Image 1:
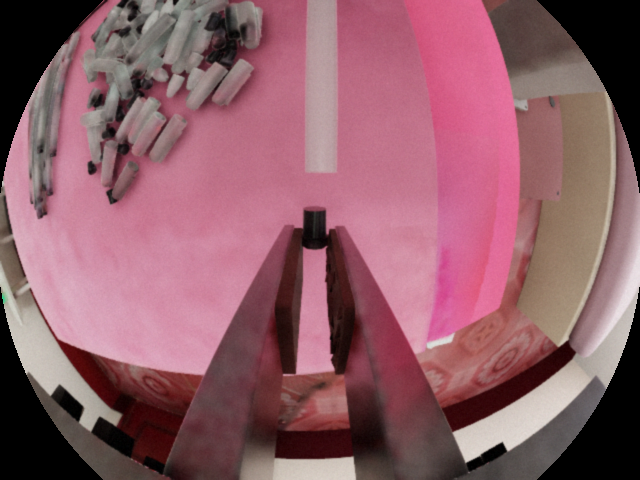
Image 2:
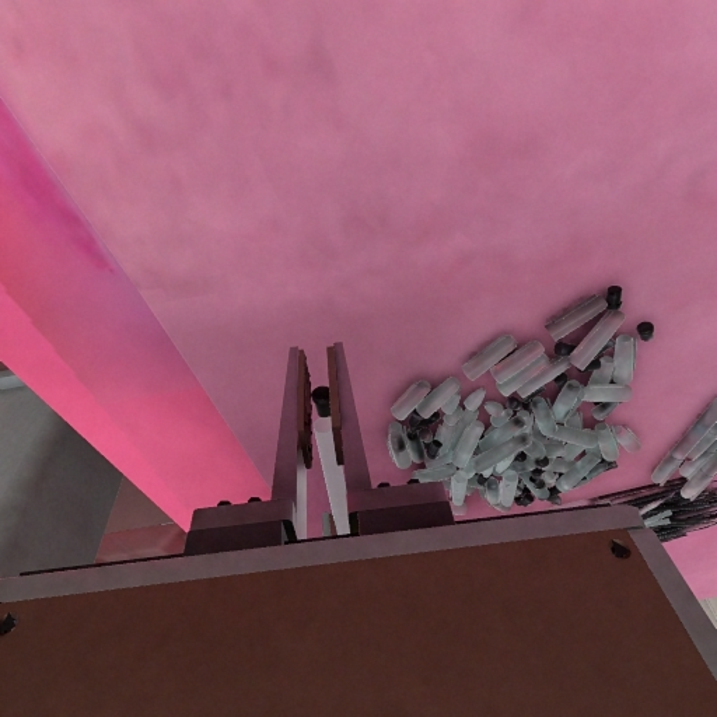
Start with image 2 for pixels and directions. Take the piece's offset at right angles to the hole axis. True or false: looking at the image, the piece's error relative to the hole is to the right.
True
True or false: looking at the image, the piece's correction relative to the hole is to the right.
False
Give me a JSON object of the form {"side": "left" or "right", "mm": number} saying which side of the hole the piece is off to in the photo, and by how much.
{"side": "right", "mm": 1.6}
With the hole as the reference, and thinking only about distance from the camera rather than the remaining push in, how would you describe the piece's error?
Closer to the camera than the target
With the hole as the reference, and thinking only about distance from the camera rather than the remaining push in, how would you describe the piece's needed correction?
Further from the camera
